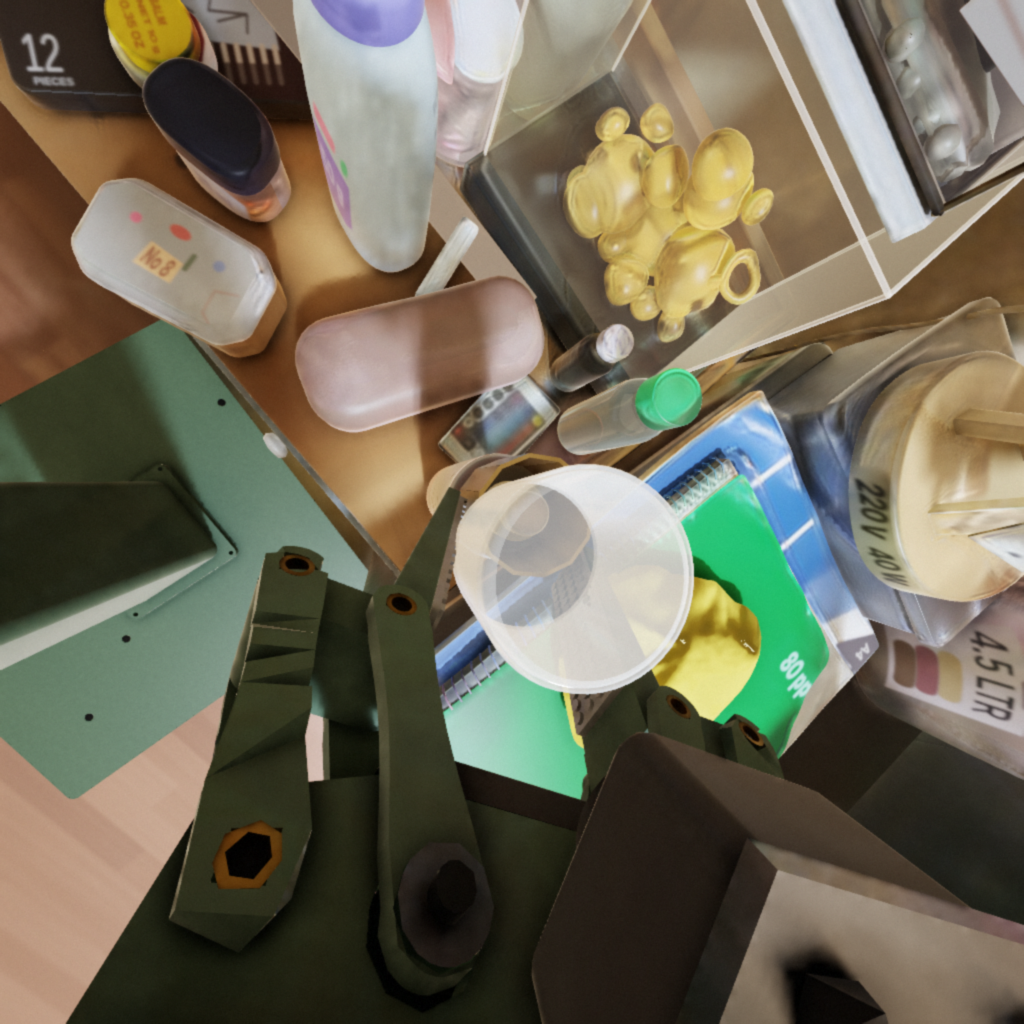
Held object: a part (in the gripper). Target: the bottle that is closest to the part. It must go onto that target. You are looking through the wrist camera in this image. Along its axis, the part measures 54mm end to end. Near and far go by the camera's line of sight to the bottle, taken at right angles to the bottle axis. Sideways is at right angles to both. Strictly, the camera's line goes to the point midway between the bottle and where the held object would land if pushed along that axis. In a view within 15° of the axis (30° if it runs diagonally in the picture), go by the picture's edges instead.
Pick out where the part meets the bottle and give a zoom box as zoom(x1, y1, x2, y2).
zoom(310, 330, 670, 690)
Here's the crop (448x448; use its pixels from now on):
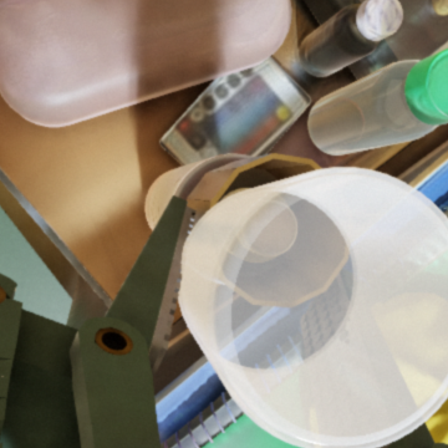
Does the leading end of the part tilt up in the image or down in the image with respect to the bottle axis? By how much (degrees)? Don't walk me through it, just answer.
Down, 3 deg
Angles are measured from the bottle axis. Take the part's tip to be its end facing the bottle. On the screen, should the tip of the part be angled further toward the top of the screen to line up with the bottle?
Yes
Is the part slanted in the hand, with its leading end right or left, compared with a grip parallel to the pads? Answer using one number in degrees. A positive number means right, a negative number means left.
0
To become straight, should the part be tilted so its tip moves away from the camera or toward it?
It should be tilted so its tip moves toward the camera.
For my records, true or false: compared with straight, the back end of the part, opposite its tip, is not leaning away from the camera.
True
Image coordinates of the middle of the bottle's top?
(282, 231)
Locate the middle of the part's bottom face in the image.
(269, 279)
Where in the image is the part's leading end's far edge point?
(351, 311)
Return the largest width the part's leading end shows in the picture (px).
187 px
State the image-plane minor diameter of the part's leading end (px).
179 px
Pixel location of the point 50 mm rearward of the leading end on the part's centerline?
(345, 308)
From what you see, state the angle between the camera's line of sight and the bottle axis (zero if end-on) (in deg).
19 deg
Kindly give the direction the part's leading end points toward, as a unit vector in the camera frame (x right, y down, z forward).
[-0.21, 0.00, 0.98]
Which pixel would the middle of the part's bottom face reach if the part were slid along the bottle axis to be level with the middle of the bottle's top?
(264, 277)
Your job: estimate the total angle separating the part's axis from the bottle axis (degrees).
5 deg
